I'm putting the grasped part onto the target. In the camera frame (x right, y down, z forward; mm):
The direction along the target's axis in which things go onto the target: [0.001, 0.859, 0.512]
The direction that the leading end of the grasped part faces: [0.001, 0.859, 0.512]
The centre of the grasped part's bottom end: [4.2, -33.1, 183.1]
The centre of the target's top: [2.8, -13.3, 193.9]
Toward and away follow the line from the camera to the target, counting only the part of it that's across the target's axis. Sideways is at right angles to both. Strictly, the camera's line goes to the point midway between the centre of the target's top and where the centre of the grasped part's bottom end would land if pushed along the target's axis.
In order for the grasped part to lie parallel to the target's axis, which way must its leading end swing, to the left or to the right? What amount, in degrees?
0°
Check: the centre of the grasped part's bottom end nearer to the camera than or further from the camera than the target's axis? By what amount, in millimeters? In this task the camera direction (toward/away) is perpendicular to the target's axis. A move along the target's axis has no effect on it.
Further, 1 mm
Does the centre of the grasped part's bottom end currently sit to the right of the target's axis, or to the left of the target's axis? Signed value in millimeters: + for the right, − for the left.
1
